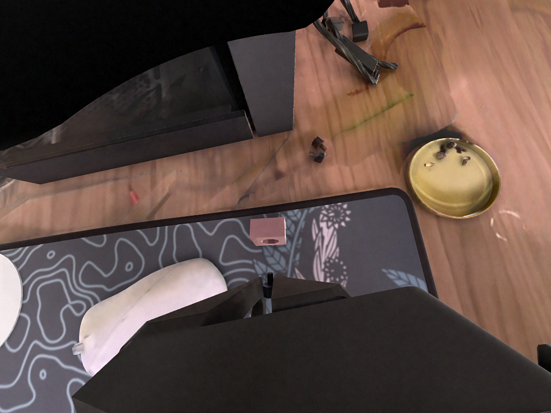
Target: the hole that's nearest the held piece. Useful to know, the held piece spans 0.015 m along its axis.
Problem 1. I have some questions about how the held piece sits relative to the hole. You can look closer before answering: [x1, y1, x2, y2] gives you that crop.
[250, 200, 350, 300]
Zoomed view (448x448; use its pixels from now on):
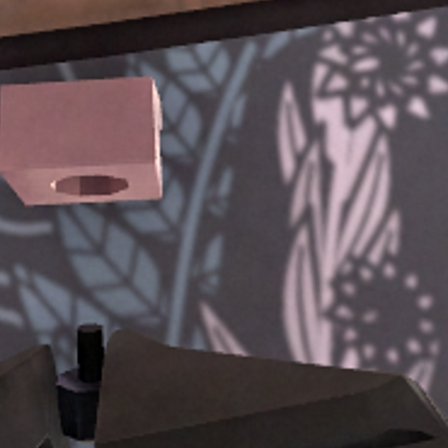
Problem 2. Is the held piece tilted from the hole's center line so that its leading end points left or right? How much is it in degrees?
1 deg left
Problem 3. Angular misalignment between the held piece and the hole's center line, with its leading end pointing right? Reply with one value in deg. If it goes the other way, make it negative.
-1
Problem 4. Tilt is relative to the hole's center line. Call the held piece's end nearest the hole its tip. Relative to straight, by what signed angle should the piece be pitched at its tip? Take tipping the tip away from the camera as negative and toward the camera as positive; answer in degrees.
-23°
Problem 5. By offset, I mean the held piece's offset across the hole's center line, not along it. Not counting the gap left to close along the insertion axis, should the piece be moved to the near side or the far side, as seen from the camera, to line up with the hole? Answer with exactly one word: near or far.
near
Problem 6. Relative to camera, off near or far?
Far
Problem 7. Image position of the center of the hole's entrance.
[90, 186]
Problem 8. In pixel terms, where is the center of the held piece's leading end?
[89, 327]
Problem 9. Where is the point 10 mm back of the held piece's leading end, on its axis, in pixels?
[92, 399]
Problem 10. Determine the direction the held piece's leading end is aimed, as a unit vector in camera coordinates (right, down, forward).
[-0.04, -1.00, 0.07]
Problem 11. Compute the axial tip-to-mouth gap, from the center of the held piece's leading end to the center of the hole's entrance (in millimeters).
18.5
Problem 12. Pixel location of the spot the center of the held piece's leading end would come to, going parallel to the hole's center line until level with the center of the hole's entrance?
[88, 199]
